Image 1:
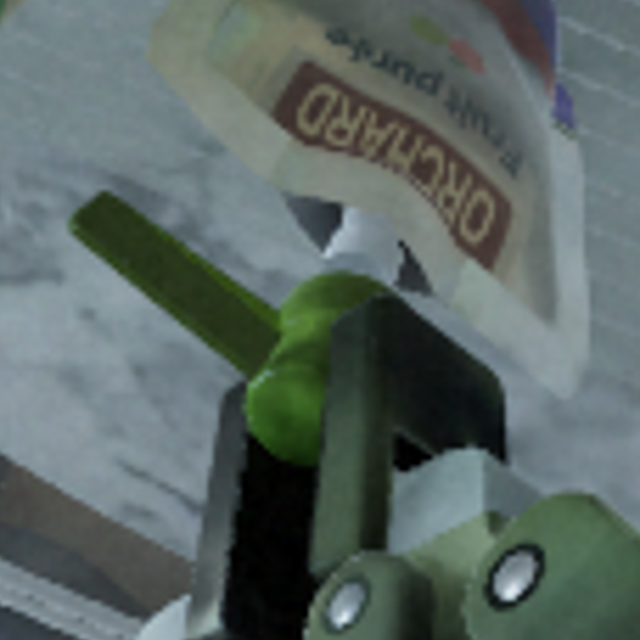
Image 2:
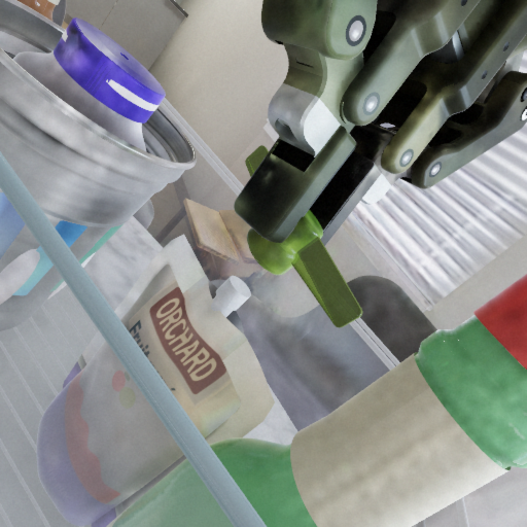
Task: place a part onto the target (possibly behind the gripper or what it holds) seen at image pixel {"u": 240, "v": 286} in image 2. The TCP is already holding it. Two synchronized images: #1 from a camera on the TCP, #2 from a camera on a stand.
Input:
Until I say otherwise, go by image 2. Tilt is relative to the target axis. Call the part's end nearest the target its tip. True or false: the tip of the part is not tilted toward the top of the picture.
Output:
False

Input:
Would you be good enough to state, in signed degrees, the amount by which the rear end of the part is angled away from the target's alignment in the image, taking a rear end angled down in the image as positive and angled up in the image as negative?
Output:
+7°

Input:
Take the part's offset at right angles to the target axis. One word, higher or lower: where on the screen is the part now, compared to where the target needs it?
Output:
higher

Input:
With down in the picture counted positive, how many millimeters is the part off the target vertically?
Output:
-2.4 mm

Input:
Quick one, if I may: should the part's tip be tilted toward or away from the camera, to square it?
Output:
Toward

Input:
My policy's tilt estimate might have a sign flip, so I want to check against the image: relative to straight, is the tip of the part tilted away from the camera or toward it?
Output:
The tip is tilted away from the camera.

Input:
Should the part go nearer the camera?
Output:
No

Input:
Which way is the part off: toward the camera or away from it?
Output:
Toward the camera, 3.1 mm.

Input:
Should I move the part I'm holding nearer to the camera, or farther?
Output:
I should move it farther.
